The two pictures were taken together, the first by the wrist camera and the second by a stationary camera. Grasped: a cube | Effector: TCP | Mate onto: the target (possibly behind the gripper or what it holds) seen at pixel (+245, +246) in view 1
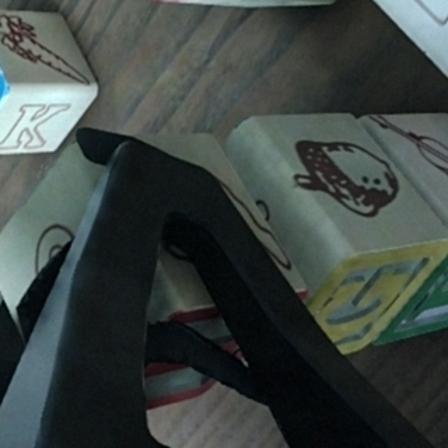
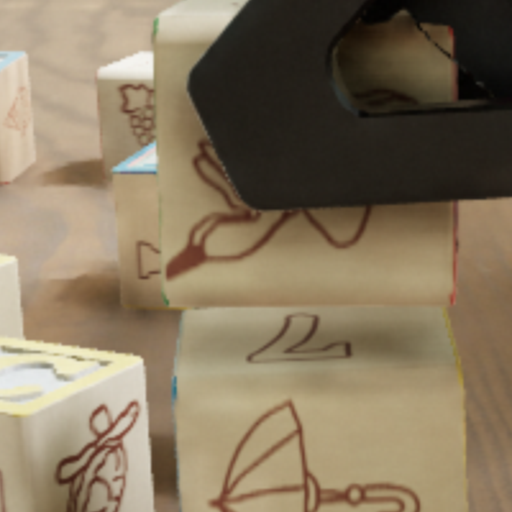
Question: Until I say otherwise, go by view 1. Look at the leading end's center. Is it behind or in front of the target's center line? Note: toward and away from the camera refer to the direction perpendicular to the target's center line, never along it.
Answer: behind

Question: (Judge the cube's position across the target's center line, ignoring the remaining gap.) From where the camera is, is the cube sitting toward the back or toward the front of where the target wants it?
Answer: back

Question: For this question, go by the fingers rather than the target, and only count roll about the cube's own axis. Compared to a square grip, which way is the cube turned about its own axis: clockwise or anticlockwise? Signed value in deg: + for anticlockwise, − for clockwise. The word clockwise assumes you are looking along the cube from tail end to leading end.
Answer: +0.6

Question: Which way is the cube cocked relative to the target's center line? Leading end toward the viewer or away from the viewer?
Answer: away

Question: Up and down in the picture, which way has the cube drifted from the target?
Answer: Down

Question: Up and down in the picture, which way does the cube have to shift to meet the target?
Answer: Up

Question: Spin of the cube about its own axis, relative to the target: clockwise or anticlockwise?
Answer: clockwise

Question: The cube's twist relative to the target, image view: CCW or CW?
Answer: CW
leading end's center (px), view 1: (210, 264)
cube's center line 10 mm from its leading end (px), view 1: (166, 270)
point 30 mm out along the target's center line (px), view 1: (100, 267)
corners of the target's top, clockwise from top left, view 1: (239, 116), (347, 260), (250, 379), (159, 235)
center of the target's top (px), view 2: (315, 334)
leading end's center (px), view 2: (319, 282)
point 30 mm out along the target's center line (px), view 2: (302, 64)
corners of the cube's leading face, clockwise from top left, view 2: (197, 256), (458, 256), (455, 311), (161, 311)
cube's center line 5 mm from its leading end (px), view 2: (318, 237)
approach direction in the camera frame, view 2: [0.02, 0.95, 0.30]
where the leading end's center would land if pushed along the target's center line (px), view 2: (321, 340)
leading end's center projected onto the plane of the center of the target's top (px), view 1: (239, 259)
